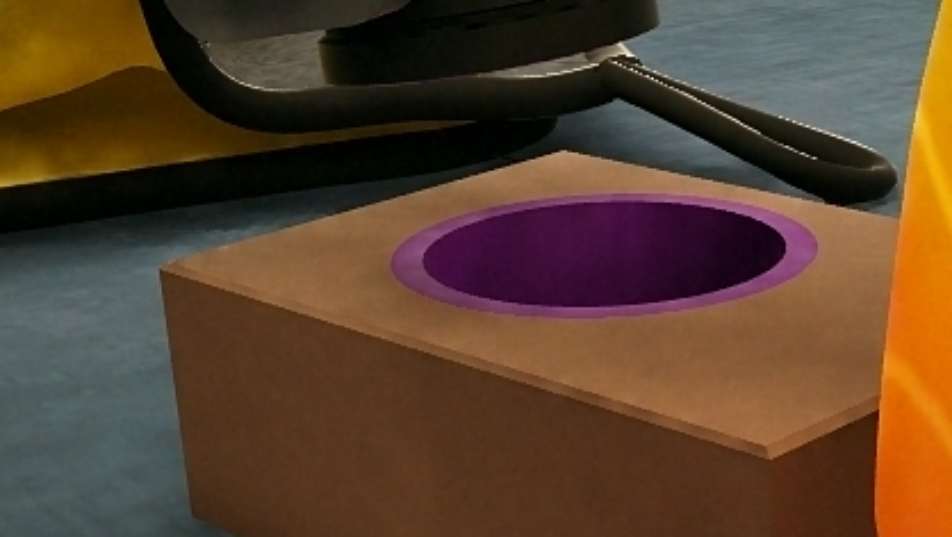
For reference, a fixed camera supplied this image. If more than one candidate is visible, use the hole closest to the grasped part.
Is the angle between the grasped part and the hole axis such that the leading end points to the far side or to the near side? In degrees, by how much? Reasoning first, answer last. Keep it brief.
If it were straight, the grasped part would be seen about 79° from end-on
It's seen about 84° from end-on
Its rear end leans 84 - 79 = 5° to the far side, so its leading end points to the near side
Answer: 5° to the near side

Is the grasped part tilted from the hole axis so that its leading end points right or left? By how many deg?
7° right

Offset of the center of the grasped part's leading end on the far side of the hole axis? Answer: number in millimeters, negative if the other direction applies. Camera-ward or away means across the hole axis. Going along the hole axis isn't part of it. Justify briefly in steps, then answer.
Leading end at (493, 53), hole at (604, 249)
Gap along the axis ≈ 16.1 mm
Pushed straight in, it lands at (505, 237)
Its miss has a component of 17.5 px to the far side
Scale that way ≈ 3.26 px/mm
Offset = 17.5 / 3.26 = 5.4 mm
Answer: 5.4
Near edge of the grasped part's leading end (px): (488, 75)
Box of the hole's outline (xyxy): [423, 201, 786, 307]
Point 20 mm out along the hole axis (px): (594, 14)
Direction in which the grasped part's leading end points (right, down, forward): [0.16, 0.93, 0.32]
